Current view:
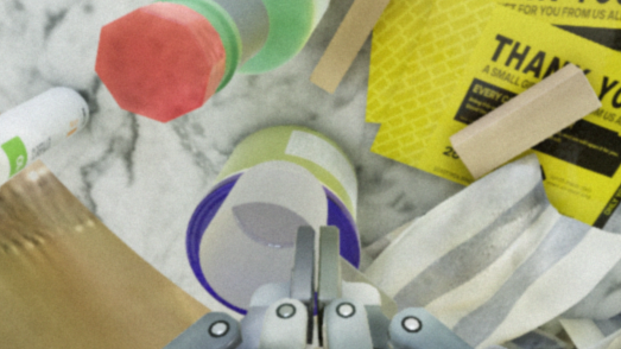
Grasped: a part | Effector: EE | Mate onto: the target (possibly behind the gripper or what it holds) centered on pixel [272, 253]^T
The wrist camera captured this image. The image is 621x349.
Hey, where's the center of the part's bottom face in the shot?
(279, 203)
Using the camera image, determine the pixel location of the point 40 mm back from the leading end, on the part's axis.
(265, 248)
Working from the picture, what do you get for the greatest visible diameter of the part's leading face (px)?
95 px
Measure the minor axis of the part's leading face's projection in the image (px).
86 px
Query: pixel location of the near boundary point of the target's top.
(294, 178)
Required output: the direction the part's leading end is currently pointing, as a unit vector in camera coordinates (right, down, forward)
[0.03, -0.29, 0.96]
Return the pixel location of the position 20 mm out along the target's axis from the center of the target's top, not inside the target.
(264, 279)
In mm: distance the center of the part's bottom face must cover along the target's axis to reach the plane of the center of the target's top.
6.4 mm
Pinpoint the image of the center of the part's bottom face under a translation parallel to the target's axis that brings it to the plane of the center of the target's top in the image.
(281, 197)
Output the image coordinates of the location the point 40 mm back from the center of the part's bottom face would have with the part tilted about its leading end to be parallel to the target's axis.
(263, 257)
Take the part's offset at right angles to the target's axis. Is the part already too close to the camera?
Yes
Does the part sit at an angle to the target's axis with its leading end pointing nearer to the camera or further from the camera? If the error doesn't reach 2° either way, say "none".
Further
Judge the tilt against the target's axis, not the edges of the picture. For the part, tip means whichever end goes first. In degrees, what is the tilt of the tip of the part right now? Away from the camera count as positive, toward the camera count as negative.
+5°
